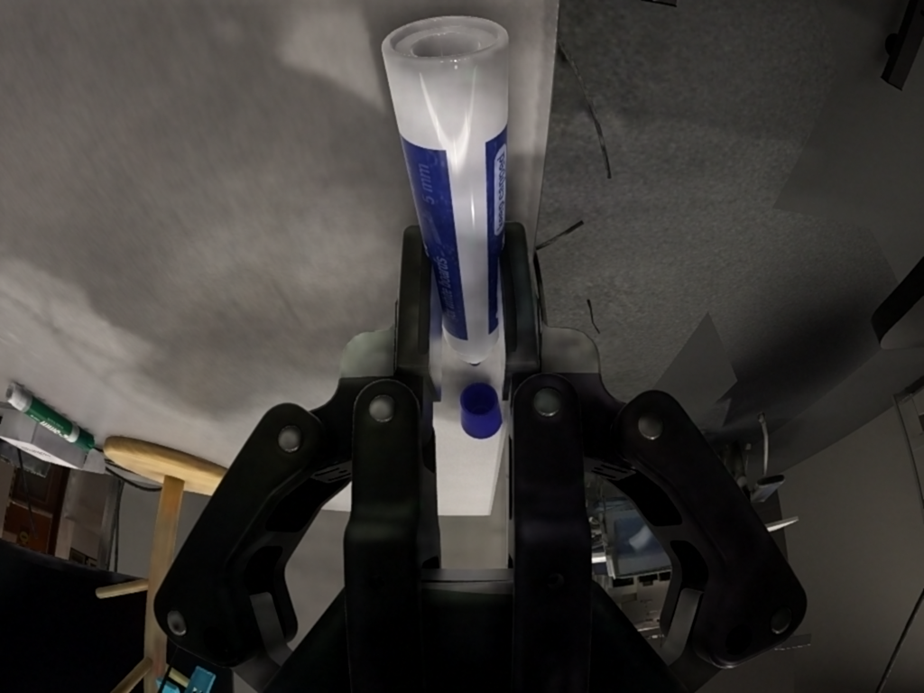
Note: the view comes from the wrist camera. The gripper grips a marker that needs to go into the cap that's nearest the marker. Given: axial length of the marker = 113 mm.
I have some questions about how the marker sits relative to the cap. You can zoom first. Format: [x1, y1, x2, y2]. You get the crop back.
[420, 280, 580, 440]
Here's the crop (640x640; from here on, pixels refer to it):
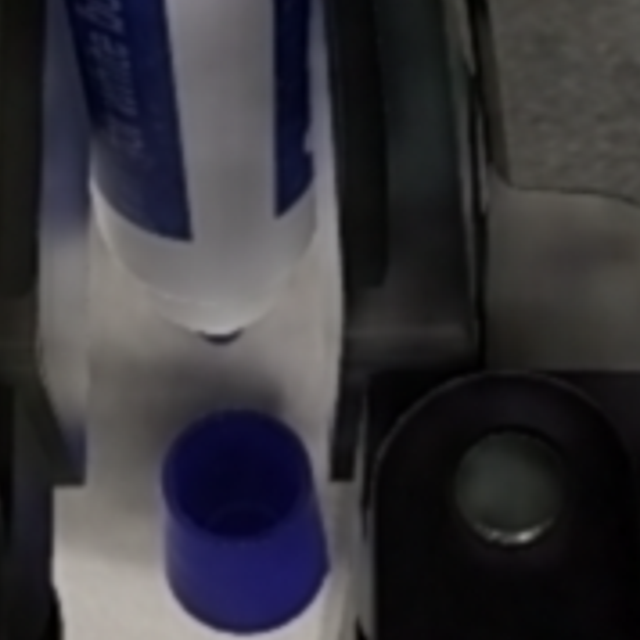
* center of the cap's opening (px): (236, 475)
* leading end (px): (222, 331)
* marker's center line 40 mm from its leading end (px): (203, 98)
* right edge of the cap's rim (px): (302, 468)
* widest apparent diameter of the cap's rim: 133 px
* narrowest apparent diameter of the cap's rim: 119 px
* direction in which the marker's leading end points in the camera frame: [0.06, 0.43, 0.90]
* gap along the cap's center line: 24 mm
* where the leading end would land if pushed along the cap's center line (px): (235, 447)
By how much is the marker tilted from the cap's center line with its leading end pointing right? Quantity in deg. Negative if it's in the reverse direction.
-0.6
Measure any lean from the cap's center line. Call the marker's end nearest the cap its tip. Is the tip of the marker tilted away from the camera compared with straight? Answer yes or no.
yes
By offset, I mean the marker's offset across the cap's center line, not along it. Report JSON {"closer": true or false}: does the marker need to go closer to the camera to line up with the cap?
{"closer": true}
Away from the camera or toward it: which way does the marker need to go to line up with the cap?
toward
